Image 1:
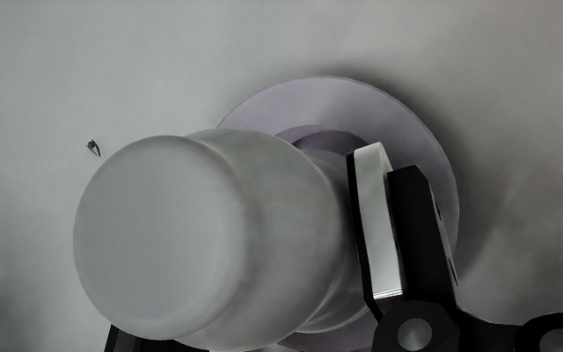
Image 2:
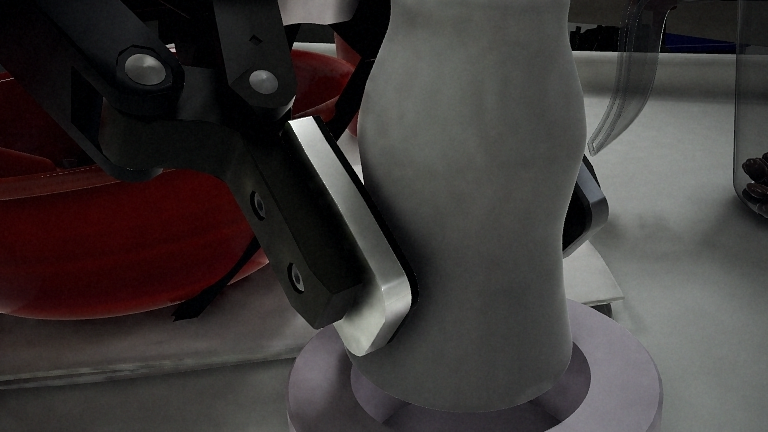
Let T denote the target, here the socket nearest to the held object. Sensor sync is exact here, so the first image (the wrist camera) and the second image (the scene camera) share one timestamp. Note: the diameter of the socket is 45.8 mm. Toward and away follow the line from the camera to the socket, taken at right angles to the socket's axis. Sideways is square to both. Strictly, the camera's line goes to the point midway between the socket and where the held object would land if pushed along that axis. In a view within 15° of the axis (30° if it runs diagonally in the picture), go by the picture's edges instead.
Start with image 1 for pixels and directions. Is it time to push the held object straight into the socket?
Not yet. Tilt the held object's back end 7° toward the bottom of the picture, pivoting on its leading end. Move the held object 0.54 cm toward the top of the picture and 0.23 cm to the near side. Then slide it straight in.
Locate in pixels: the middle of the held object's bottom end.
x=307, y=239
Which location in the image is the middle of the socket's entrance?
x=312, y=214
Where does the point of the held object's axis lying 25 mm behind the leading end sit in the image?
x=270, y=238
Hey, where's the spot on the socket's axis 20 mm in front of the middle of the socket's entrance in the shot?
x=289, y=221
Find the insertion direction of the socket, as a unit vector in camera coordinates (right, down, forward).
[0.31, -0.01, 0.95]
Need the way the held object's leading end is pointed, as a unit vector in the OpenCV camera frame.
[0.35, 0.11, 0.93]
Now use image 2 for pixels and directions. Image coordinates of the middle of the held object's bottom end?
x=456, y=334
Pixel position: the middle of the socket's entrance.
x=468, y=367
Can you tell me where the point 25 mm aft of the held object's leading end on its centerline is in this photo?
x=463, y=224
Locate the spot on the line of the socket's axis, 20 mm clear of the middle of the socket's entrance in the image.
x=465, y=275
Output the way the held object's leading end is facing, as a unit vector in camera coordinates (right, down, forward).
[-0.01, 0.88, 0.47]
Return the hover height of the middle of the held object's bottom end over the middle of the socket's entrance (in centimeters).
0.41
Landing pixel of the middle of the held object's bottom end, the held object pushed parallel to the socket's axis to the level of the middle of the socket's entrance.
x=456, y=352
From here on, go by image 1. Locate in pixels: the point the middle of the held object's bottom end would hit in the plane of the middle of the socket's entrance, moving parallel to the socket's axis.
x=311, y=237
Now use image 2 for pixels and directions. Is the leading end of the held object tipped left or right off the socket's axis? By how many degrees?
5° left
